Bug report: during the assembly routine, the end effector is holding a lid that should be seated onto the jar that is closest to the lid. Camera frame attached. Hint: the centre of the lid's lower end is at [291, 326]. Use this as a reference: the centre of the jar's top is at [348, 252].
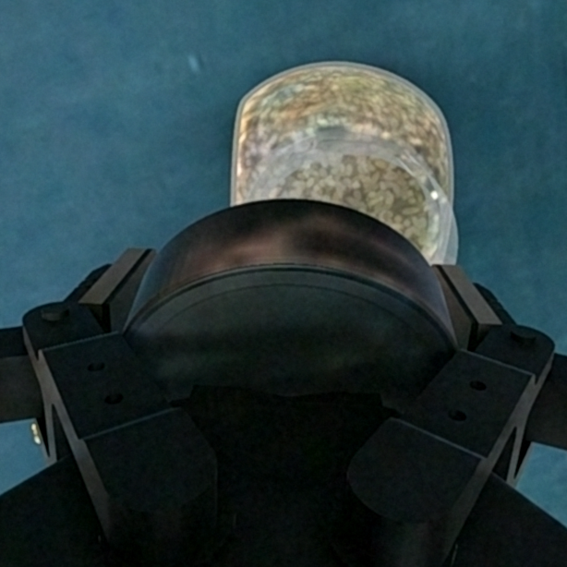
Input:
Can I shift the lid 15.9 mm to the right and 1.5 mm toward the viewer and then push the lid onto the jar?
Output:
Not yet. Tilt the lid's tail end 4 degrees to the right and 14 degrees toward the viewer, pivoting on its leading end. Then make that move, and slide it straight on.
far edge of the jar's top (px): [358, 348]
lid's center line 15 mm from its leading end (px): [289, 381]
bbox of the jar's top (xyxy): [238, 142, 457, 348]
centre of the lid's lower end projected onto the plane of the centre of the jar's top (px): [291, 264]
